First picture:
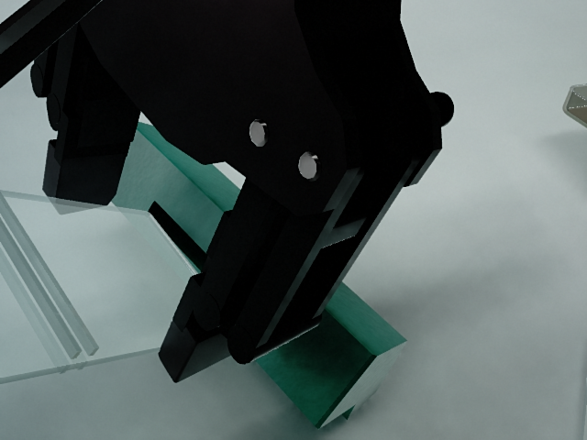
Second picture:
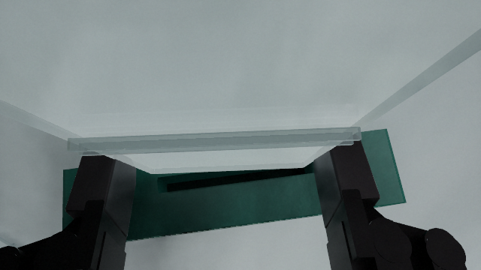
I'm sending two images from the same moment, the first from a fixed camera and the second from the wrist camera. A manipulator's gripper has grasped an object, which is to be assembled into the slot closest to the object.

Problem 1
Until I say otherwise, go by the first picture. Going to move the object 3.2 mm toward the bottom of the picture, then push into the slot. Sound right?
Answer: No. That move goes the wrong way. Swing the object's back end 2 deg toward the bottom of the picture and 3 deg away from the viewer, pivoting on its leading end. Twist it 5 deg anticlockwise, as seen from its back end. Move the object 3.2 mm toward the top of the picture. Then guide it straight in.
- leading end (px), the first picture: (192,269)
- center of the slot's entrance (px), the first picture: (200,258)
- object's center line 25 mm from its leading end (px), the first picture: (131,269)
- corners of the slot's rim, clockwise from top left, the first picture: (154,200), (262,311), (252,326), (146,213)
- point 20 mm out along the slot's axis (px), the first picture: (152,260)
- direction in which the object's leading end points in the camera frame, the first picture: [0.45, 0.09, 0.89]
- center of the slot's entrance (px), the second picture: (236,175)
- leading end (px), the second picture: (227,168)
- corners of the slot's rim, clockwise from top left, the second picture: (156,177), (312,157), (315,172), (158,193)
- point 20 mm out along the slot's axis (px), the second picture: (235,164)
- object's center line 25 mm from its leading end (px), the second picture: (223,157)
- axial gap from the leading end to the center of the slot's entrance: 4.6 mm
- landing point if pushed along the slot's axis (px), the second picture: (228,170)
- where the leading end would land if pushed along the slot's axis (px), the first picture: (202,269)
